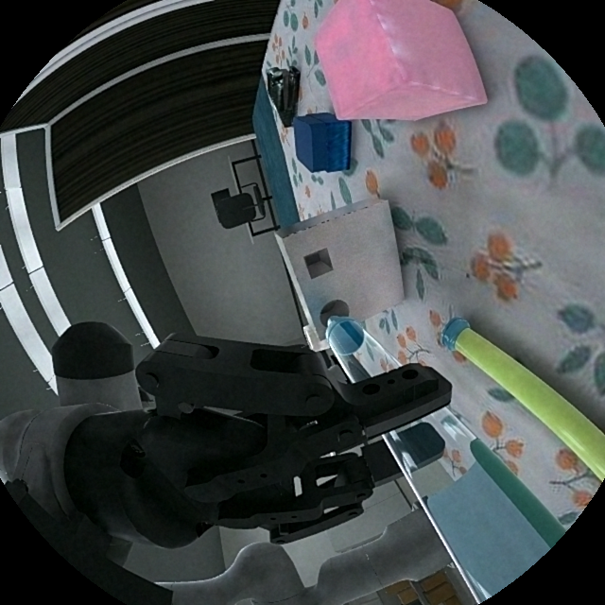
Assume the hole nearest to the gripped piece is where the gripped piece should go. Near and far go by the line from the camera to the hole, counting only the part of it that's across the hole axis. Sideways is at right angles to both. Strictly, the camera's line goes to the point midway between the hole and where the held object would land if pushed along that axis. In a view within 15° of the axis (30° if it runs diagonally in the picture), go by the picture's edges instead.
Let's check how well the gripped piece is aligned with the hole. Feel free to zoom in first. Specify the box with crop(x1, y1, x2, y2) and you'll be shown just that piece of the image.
crop(270, 260, 410, 400)
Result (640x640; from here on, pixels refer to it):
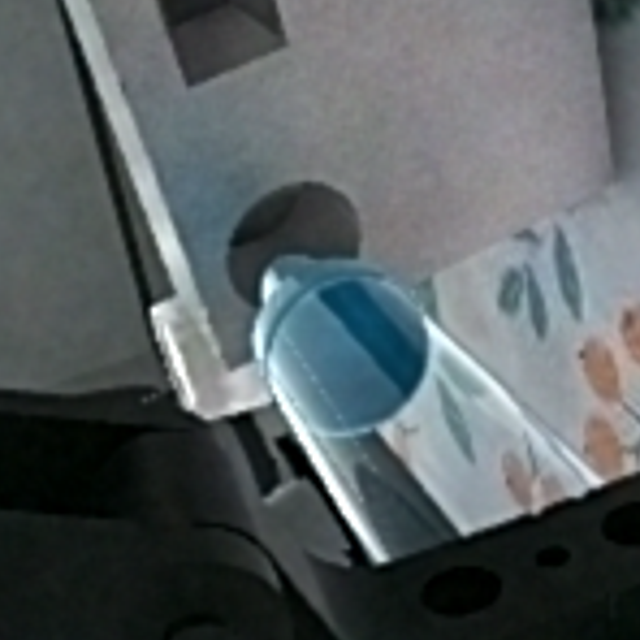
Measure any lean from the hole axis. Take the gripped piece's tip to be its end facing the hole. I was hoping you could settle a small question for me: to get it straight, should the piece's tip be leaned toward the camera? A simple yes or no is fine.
Yes
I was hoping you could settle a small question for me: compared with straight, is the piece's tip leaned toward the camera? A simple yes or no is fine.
No
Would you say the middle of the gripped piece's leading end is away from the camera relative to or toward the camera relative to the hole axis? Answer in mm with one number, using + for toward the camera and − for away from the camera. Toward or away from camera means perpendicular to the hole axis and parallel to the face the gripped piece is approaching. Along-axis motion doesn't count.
-4.3
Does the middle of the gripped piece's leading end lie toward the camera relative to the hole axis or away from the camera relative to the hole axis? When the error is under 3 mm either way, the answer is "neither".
Away
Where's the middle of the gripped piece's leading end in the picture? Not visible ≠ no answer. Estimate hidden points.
(289, 281)
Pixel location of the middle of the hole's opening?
(295, 249)
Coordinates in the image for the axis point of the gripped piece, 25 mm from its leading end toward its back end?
(320, 319)
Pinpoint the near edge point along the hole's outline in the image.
(256, 202)
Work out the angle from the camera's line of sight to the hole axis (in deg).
36.0
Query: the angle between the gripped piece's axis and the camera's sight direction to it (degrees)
22.5
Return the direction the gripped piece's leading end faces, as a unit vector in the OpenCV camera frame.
[-0.12, -0.22, 0.97]
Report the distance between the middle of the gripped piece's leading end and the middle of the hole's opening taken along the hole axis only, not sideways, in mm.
1.8
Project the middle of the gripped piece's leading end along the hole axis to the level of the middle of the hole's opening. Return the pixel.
(286, 278)
